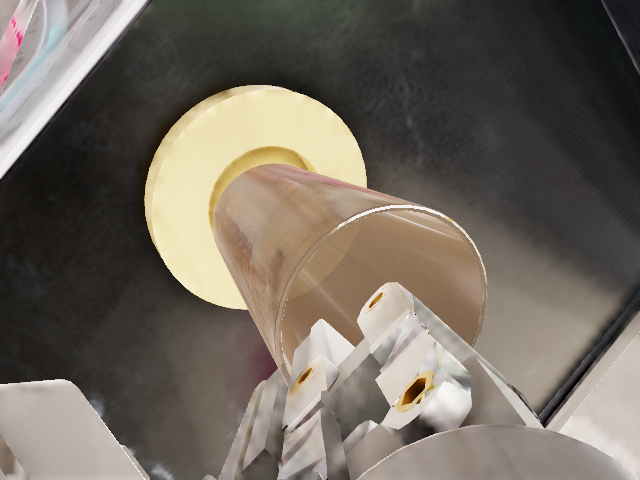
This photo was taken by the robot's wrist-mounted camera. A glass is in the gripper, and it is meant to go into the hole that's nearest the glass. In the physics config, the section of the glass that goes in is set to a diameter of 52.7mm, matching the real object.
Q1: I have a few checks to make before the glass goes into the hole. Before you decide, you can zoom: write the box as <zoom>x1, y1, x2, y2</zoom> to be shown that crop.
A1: <zoom>120, 90, 440, 410</zoom>
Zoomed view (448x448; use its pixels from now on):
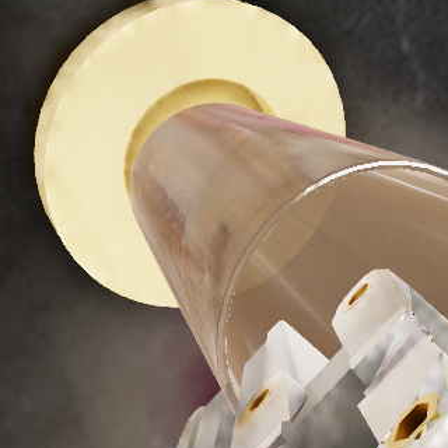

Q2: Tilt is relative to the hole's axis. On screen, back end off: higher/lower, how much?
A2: Higher, 5°

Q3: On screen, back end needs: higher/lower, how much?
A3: Lower, 5°

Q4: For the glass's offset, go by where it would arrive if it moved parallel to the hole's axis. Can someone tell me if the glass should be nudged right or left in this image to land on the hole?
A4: It should be nudged right.

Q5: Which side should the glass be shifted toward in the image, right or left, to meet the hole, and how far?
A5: Right, 0.9 mm

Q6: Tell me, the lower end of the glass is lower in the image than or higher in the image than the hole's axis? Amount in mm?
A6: Lower, 5.3 mm

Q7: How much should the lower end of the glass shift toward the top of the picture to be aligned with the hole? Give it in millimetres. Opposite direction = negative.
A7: 5.3

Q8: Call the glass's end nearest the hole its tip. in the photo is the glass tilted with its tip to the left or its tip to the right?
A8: right

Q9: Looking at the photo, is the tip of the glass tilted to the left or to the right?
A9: To the right.

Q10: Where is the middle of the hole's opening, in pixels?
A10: [207, 163]

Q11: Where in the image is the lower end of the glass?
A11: [210, 183]

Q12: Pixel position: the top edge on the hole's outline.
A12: [204, 78]

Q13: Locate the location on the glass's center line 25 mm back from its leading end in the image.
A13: [235, 204]

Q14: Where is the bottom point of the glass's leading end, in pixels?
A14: [214, 259]

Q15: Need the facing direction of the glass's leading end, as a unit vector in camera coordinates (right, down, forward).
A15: [-0.36, -0.27, 0.89]

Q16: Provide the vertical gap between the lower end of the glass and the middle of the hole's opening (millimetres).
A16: 4.1 mm

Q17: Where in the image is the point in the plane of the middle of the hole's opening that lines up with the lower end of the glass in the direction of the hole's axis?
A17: [205, 179]

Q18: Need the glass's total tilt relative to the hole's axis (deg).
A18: 7°
